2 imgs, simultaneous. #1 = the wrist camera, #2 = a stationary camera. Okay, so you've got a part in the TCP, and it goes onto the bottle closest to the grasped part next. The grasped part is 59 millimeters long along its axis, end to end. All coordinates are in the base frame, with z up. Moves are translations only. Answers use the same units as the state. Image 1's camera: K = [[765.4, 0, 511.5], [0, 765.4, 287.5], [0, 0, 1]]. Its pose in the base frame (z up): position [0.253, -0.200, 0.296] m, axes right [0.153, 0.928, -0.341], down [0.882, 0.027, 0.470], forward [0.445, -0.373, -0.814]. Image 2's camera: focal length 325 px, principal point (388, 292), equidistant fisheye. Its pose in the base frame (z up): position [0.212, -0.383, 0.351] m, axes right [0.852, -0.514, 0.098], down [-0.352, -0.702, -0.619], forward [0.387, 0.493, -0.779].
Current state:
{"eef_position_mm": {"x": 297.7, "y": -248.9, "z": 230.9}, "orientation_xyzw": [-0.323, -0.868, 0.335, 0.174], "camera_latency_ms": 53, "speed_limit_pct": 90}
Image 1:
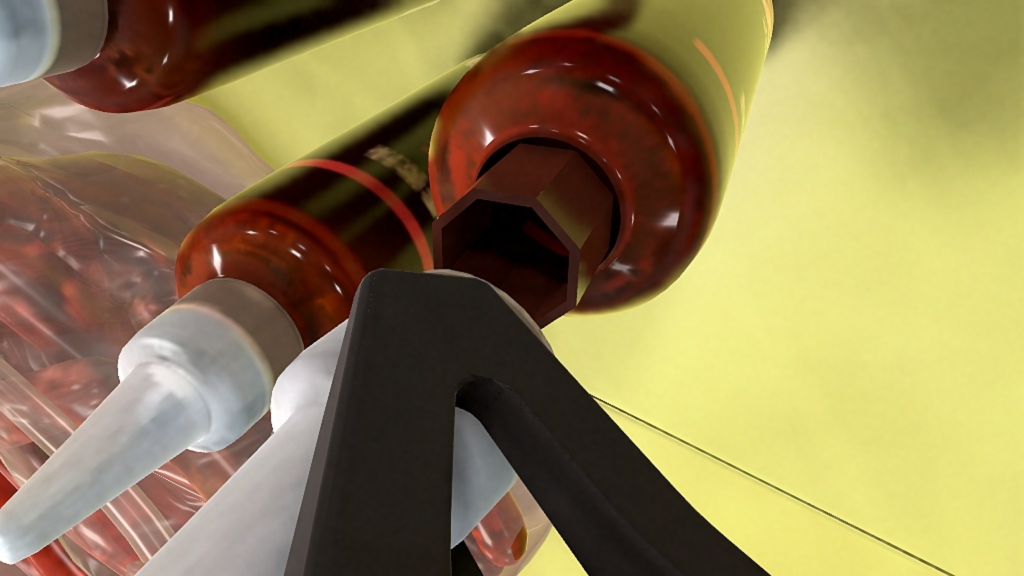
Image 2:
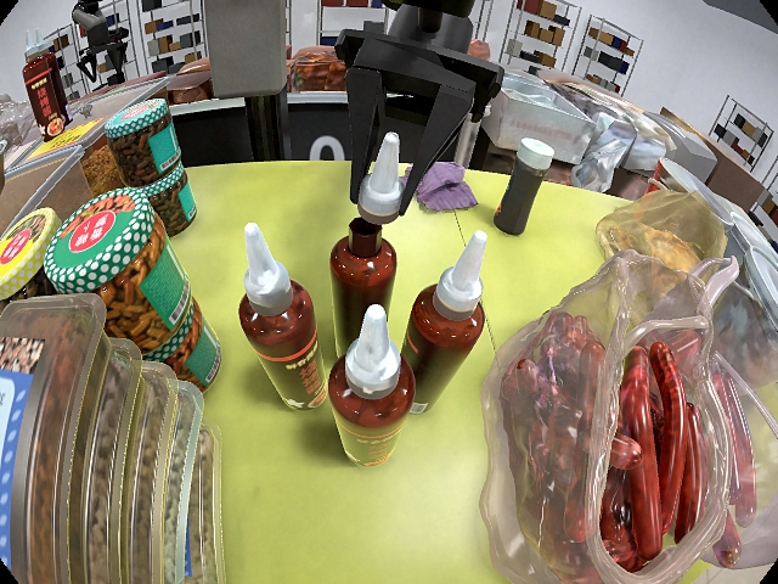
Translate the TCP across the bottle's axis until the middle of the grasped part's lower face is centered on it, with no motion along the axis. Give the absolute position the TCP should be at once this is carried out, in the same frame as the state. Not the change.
{"x": 289.3, "y": -247.7, "z": 230.9}
